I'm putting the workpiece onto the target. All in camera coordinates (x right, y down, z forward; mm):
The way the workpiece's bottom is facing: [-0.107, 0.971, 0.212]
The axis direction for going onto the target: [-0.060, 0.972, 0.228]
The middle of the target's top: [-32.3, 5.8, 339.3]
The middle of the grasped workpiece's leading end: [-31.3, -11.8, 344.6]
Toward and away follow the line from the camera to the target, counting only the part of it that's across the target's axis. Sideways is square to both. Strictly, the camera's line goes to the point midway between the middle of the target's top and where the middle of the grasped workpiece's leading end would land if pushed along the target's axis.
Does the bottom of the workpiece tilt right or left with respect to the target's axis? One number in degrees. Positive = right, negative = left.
-3

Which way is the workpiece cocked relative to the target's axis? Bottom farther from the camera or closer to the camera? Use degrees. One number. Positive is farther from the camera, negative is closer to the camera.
-1

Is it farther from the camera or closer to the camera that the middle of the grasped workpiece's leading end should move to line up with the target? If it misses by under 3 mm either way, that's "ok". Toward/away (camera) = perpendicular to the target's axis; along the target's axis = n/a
Closer

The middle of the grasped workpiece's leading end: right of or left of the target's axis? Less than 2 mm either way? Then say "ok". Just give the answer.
ok
